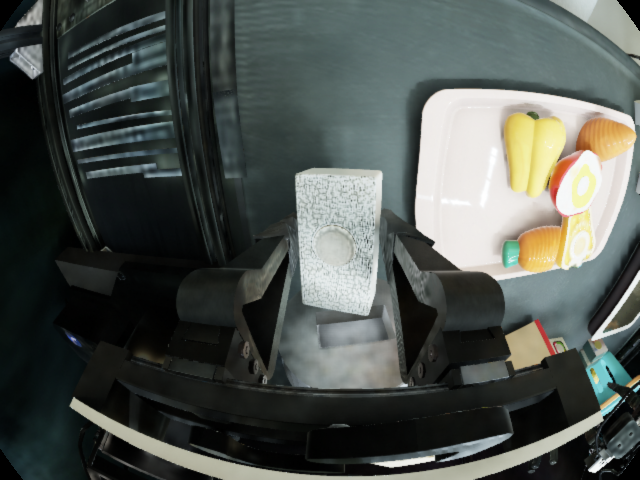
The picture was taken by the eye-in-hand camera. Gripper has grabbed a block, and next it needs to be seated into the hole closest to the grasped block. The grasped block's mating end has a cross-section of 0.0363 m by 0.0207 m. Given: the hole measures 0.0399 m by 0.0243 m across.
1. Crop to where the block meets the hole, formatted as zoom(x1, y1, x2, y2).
zoom(230, 110, 540, 420)
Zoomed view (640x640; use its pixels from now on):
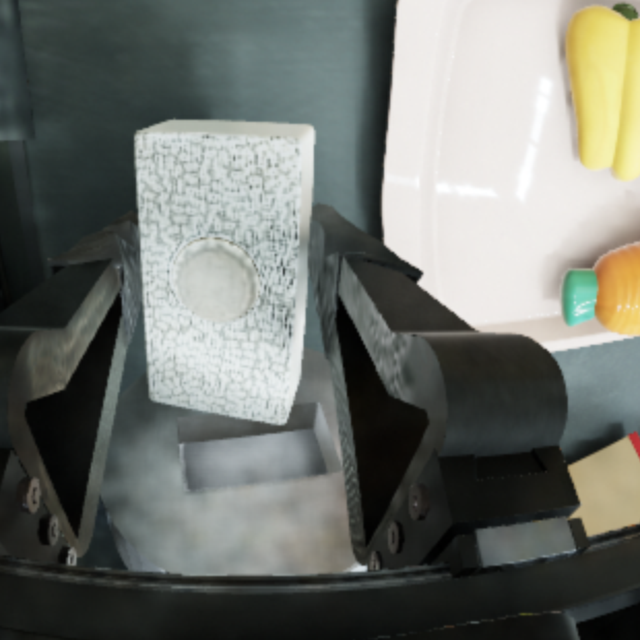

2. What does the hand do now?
Swing the block's back end 11.3 degrees nearer to the camera, pivoting on its leading end. Twist it 24.6 degrees anticlockwise, as seen from its back end. Shift the block 8.8 mm to the right and 12.4 mm nearer to the camera. Then guide it straight in.

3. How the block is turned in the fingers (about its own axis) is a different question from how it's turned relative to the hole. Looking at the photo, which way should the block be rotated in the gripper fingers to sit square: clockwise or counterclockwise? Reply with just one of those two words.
counterclockwise

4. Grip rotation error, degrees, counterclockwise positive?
-15.4°

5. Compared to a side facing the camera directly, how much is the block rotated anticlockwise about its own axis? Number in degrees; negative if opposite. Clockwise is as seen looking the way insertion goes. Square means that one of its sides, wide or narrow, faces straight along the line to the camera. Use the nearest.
-15.4

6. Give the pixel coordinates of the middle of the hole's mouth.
(257, 444)

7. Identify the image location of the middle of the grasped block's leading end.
(226, 392)

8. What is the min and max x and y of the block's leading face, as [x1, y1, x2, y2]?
[148, 361, 299, 427]

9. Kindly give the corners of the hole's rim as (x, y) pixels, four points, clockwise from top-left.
(176, 417), (319, 401), (343, 471), (184, 492)

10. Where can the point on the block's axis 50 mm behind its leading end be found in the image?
(228, 210)

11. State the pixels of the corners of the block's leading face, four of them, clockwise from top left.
(176, 361), (299, 381), (285, 427), (148, 401)

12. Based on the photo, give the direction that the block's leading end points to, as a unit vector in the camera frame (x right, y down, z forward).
[0.02, 0.92, 0.39]

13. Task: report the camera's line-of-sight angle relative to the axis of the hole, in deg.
37.6 degrees

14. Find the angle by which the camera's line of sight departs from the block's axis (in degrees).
54.3 degrees

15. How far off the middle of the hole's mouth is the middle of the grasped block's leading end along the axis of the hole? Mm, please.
6.3 mm

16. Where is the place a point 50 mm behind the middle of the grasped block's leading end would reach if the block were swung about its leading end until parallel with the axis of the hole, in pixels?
(228, 227)

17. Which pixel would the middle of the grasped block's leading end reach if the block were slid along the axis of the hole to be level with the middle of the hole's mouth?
(225, 407)

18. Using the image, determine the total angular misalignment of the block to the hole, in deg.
11.3 degrees
